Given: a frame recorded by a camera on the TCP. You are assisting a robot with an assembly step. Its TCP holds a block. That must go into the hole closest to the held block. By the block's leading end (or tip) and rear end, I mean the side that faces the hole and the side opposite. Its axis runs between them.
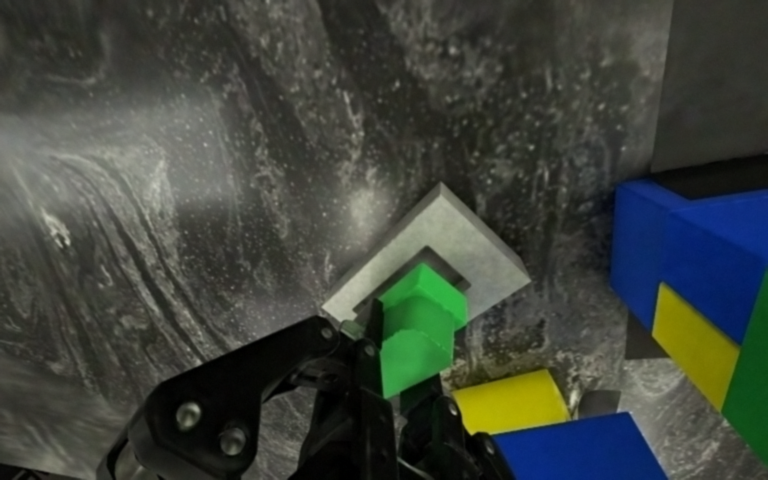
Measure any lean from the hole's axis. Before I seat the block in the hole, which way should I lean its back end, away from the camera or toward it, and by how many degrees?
Toward the camera, by 5.2 degrees.

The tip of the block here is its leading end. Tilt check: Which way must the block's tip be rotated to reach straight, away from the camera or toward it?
The tip must be rotated 5.2° away from the camera.

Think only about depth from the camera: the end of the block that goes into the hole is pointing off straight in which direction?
Toward the camera

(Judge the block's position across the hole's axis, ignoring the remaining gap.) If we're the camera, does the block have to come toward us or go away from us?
toward us

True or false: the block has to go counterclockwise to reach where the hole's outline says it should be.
False.

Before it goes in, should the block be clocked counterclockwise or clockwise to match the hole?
clockwise

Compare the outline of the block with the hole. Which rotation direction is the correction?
Clockwise

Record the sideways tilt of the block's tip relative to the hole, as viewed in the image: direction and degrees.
Right, 2.7°

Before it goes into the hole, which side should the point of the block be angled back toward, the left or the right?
It should be angled back toward the left.
